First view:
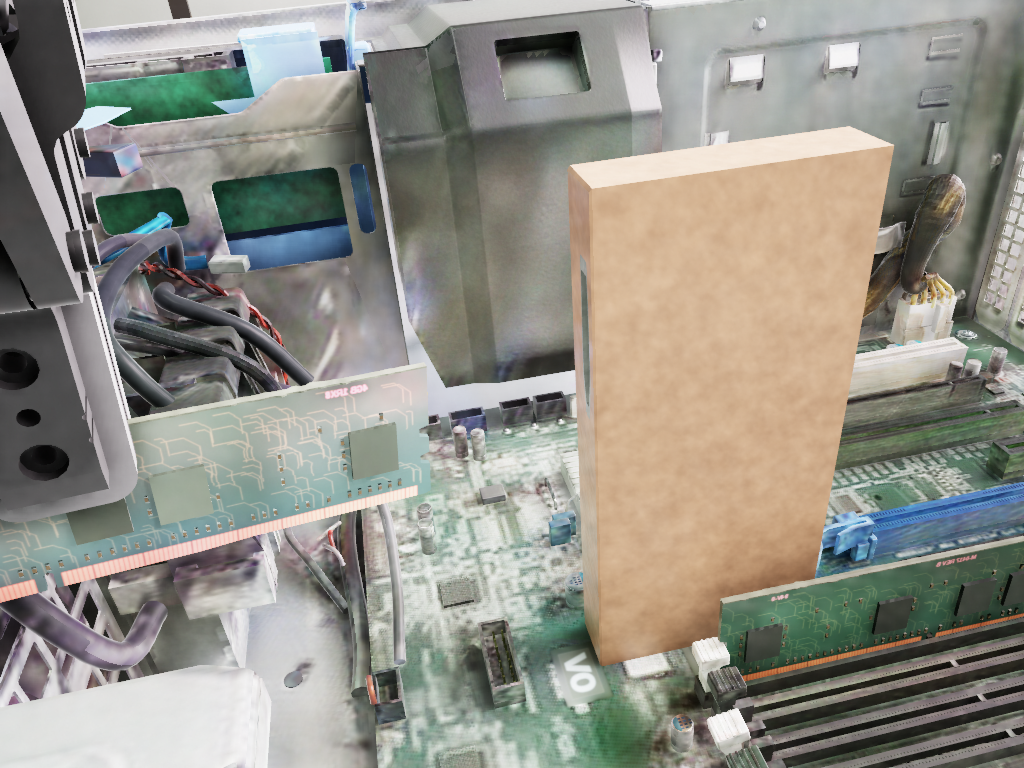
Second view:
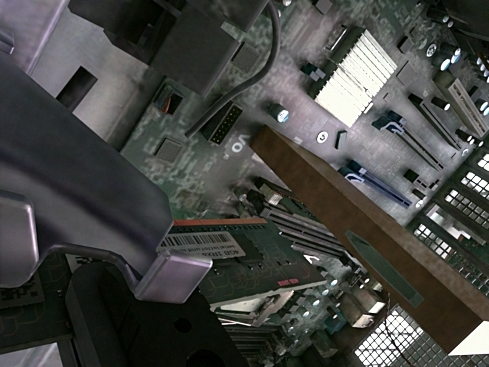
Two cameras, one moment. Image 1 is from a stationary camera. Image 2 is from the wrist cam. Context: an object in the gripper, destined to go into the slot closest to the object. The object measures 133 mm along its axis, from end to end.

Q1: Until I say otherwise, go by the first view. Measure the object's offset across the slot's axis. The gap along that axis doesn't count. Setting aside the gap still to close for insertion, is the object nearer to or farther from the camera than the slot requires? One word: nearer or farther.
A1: nearer
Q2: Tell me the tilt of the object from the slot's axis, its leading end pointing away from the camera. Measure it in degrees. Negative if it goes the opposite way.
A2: 14
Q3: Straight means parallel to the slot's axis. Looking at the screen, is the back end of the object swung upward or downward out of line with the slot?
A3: downward
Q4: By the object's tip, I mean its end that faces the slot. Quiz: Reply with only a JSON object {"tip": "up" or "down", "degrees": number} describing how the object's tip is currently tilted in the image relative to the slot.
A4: {"tip": "up", "degrees": 2}
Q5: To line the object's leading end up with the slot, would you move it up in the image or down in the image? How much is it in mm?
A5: Up, 12 mm
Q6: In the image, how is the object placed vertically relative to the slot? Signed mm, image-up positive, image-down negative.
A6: -12 mm
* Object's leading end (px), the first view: x=427, y=430
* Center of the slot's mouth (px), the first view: x=585, y=342
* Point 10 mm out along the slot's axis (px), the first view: x=540, y=350
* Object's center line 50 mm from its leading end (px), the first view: x=165, y=488
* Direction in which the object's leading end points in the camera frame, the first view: [0.91, -0.19, 0.37]
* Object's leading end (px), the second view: x=295, y=248
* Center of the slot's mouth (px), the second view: x=379, y=264
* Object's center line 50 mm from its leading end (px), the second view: x=162, y=262
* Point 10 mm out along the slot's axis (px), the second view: x=367, y=260
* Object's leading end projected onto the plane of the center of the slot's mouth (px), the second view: x=348, y=264
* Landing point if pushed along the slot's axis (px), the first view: x=598, y=399
